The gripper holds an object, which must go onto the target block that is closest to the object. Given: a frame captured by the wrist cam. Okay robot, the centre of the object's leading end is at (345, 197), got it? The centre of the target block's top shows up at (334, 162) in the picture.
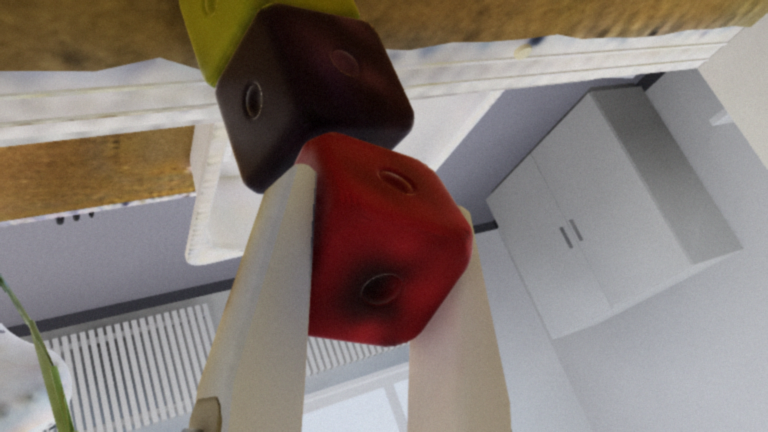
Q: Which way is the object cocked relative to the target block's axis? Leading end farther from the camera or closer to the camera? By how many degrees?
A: farther, 28°
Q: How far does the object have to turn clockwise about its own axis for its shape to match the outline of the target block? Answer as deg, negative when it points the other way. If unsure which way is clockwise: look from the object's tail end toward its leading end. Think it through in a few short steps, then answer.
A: Across its leading end, its midline runs from (283, 180) to (400, 212)
Matched to the target block, that would run from (282, 182) to (401, 210)
So it's rolled about 2° clockwise
Answer: -2
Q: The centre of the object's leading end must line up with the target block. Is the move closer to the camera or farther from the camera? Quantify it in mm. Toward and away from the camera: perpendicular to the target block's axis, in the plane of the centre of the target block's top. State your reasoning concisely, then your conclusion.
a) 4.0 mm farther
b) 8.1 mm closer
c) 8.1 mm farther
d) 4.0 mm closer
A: Leading end at (345, 197), target block at (334, 162)
Gap along the axis ≈ 11.9 mm
Pushed straight on, it lands at (329, 156)
Its miss has a component of 7.4 px closer to the camera
Scale that way ≈ 1.85 px/mm
Offset = 7.4 / 1.85 = 4.0 mm
Answer: a
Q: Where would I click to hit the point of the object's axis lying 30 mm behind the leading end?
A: (378, 281)
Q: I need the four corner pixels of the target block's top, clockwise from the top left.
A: (309, 118), (420, 126), (352, 195), (248, 198)
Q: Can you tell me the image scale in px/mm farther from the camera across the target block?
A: 1.8
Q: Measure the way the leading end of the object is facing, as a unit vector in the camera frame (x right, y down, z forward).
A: [-0.28, -0.59, 0.75]
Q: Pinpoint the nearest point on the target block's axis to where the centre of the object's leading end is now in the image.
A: (349, 202)
